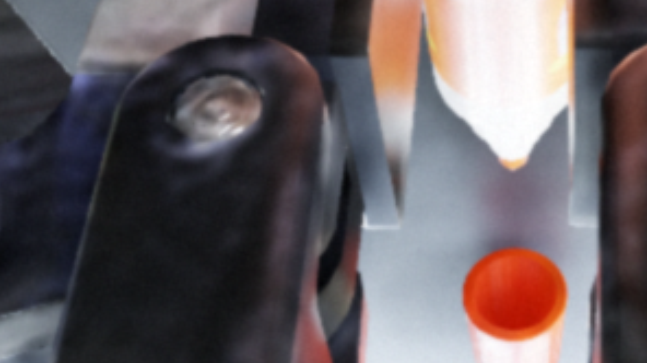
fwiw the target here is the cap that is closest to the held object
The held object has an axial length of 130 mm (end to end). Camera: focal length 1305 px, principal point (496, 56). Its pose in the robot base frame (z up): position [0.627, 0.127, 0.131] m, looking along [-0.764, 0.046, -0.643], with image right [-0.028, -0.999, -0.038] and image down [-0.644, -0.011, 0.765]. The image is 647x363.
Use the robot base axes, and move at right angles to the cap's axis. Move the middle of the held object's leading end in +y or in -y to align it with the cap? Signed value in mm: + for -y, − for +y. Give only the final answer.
-0.1

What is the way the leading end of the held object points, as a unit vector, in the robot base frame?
[-0.98, 0.00, -0.18]

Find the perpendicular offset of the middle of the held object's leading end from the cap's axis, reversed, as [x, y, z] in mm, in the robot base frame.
[0.0, 0.1, 4.6]

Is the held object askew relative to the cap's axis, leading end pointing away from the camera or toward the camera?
Away

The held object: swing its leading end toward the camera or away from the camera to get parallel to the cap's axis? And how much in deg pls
Toward, 10 deg

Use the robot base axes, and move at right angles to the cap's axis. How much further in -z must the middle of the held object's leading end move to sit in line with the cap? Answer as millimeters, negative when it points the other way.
-4.6

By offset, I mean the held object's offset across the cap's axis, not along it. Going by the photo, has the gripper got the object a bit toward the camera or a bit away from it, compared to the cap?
A bit away from the camera, 4.6 mm.

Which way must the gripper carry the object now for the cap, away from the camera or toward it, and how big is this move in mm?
Toward the camera, 4.6 mm.

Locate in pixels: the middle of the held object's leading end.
(513, 165)

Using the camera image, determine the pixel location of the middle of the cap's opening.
(514, 292)

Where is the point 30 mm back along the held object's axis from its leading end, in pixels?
(506, 43)

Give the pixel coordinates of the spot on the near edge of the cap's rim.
(515, 330)

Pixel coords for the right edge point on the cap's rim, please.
(556, 291)

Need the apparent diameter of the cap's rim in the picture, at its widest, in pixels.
84 px

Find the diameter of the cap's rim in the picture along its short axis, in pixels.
73 px

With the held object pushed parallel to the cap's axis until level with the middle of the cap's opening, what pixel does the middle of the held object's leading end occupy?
(516, 262)

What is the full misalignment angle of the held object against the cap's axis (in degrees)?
10 deg

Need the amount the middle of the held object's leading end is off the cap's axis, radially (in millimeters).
4.6 mm
